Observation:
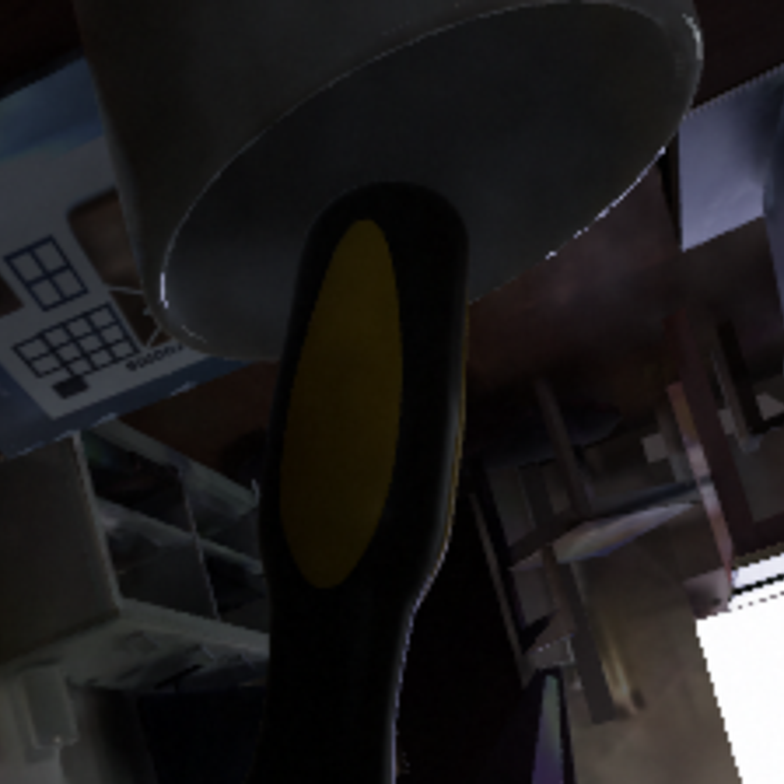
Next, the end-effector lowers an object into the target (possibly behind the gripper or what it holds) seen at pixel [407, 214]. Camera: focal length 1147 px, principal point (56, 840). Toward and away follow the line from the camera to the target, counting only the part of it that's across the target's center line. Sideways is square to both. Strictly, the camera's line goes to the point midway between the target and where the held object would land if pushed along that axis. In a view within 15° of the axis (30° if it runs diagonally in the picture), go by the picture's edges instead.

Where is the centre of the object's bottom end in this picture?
(388, 206)
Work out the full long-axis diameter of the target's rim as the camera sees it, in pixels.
567 px
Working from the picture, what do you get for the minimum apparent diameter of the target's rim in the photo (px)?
250 px
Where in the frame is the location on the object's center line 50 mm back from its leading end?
(348, 542)
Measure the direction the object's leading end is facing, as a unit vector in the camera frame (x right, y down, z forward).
[0.12, -0.99, 0.02]
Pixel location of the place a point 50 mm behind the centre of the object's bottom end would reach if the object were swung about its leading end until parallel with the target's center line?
(480, 528)
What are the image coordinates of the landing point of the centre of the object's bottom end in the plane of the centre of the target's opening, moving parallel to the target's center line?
(384, 192)
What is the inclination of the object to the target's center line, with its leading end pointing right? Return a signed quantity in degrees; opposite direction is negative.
20.4
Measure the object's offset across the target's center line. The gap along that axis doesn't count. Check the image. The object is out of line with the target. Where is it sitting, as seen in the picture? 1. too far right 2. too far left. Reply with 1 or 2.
2
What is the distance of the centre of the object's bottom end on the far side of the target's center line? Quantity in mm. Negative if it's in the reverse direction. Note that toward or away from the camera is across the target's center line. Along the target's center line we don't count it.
-8.9
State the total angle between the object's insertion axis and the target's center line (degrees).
21.2°
